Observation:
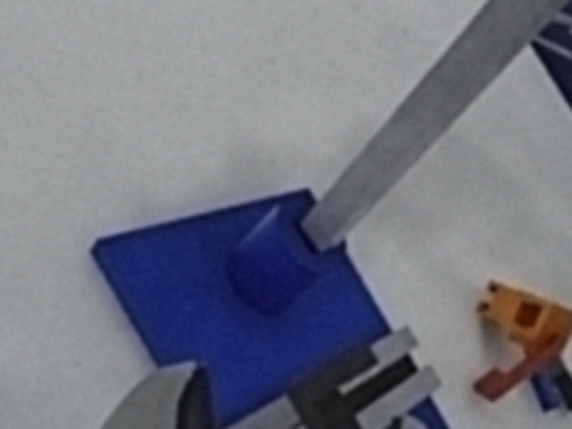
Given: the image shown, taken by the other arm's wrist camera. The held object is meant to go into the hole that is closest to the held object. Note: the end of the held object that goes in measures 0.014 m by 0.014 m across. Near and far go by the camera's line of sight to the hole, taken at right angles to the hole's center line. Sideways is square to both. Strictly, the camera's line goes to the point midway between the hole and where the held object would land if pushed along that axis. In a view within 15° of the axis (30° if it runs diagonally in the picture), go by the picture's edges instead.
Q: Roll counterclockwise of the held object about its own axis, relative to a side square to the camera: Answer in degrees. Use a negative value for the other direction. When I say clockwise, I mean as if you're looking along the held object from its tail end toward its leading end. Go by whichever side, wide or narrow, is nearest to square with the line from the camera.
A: -17

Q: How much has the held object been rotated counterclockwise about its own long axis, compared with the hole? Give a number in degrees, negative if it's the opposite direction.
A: 2

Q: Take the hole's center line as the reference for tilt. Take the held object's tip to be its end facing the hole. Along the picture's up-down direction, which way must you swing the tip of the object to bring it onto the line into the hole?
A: Upward

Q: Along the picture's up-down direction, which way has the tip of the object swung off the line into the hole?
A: Downward
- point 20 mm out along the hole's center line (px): (344, 206)
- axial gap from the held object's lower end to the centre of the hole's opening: 0.23 cm

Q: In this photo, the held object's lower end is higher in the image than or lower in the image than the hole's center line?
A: lower
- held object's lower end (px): (319, 234)
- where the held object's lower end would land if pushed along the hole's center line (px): (315, 237)
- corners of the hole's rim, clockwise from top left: (292, 221), (315, 214), (334, 245), (311, 253)
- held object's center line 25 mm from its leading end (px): (356, 193)
